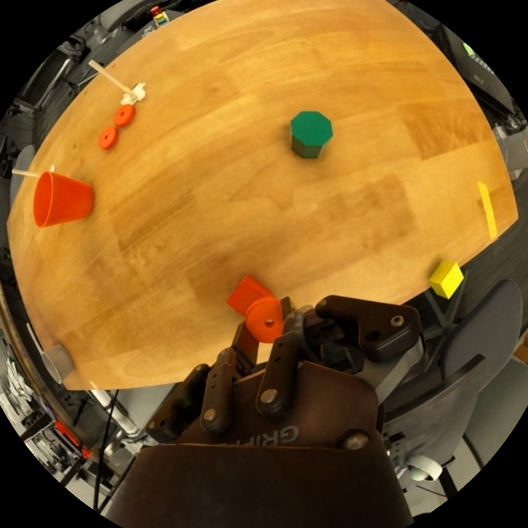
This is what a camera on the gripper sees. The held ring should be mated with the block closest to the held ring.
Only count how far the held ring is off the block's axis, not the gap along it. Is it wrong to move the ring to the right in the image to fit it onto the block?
Yes
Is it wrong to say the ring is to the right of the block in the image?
No
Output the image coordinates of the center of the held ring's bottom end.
(269, 318)
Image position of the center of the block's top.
(247, 302)
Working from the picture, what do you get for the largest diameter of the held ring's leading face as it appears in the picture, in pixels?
46 px
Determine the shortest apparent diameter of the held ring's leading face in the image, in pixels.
41 px
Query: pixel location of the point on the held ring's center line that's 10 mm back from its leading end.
(268, 323)
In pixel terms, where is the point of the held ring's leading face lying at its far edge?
(261, 336)
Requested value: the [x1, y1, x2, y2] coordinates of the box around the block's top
[225, 280, 270, 323]
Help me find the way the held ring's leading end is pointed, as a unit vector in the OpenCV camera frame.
[0.03, -0.18, 0.98]
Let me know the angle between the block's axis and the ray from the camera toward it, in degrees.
23°
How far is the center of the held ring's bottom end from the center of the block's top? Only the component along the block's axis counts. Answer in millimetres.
26.3 mm
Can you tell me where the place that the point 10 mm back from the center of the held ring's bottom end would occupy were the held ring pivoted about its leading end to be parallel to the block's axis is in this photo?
(268, 323)
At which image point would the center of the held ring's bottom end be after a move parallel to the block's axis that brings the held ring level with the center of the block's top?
(271, 306)
